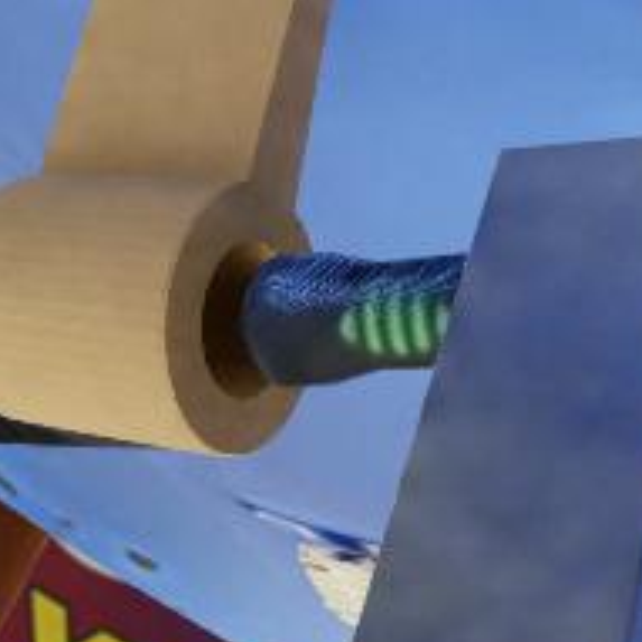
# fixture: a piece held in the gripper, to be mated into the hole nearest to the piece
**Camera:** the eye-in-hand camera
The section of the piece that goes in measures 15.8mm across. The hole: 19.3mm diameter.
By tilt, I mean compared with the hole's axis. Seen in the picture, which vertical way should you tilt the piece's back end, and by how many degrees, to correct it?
Down, 7.5°
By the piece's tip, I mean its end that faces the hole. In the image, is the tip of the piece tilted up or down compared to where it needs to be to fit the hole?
down
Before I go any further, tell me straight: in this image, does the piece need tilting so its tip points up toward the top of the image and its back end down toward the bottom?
Yes
